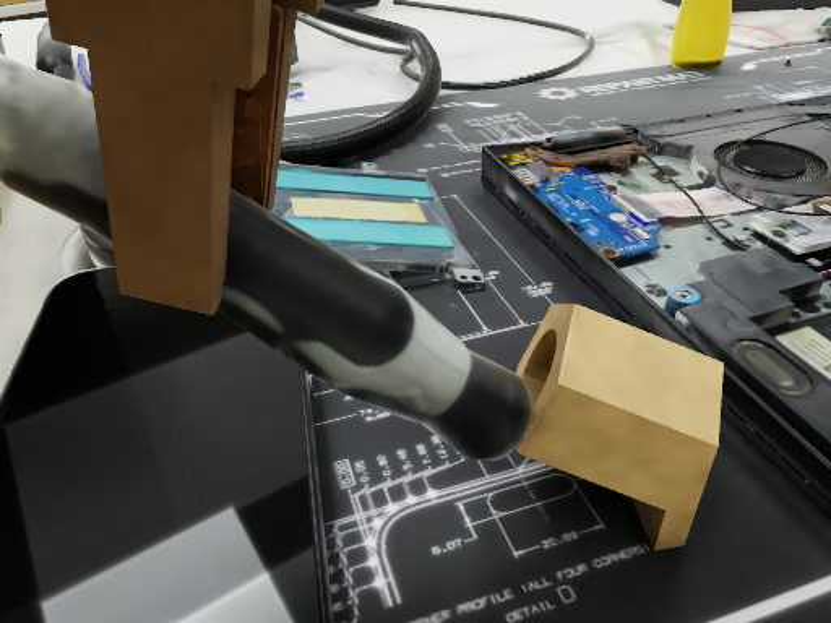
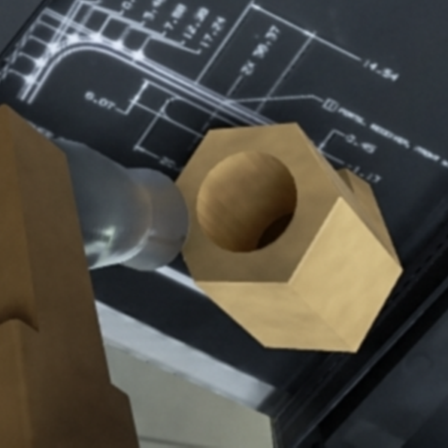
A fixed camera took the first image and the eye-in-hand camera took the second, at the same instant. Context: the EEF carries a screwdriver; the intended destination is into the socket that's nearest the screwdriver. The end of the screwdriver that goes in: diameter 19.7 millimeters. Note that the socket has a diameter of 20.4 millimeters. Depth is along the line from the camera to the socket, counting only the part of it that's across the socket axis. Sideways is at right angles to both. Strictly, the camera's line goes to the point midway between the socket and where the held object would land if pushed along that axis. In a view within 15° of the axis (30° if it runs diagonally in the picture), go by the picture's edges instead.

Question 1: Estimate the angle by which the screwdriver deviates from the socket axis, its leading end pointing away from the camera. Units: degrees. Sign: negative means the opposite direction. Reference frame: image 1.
18
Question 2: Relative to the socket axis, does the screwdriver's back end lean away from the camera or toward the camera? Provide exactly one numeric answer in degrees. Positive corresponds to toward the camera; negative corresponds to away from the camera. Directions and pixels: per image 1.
18
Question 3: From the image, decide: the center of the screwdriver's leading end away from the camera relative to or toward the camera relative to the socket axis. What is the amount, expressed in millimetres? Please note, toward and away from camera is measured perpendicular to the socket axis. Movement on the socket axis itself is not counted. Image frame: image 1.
toward, 12.6 mm
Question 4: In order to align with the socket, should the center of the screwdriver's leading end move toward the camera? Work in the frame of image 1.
no
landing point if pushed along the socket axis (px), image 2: x=166, y=231
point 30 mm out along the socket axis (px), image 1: x=404, y=321
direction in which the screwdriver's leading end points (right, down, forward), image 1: [0.79, 0.52, 0.33]
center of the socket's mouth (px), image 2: x=245, y=200
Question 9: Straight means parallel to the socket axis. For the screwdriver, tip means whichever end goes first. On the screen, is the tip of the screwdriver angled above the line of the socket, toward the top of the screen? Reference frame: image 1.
No
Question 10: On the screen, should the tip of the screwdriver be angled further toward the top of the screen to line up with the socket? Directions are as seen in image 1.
Yes
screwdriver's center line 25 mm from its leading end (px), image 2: x=88, y=210
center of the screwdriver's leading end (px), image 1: x=505, y=424
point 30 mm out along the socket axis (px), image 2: x=173, y=124
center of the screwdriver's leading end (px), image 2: x=154, y=220
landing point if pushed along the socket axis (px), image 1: x=529, y=433
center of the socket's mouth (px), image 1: x=535, y=373
